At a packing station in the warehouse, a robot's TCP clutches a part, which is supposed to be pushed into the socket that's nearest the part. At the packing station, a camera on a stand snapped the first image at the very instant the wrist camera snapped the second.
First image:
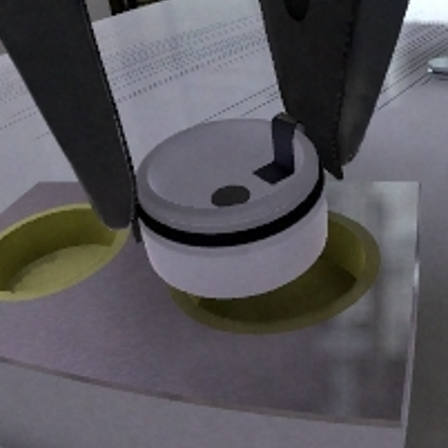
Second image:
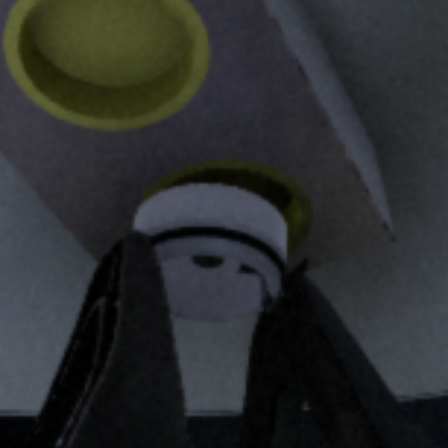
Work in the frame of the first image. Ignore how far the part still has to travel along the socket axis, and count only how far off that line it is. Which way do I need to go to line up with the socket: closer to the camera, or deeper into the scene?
Closer to the camera.
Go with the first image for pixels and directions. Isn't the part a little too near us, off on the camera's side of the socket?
No
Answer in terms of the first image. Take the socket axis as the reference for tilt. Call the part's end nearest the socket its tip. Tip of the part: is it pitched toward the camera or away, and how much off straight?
Away, 8°
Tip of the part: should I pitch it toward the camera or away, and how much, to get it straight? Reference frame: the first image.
Toward, 8°
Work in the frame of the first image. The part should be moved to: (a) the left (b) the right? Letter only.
b
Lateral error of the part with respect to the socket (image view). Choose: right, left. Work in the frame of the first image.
Left
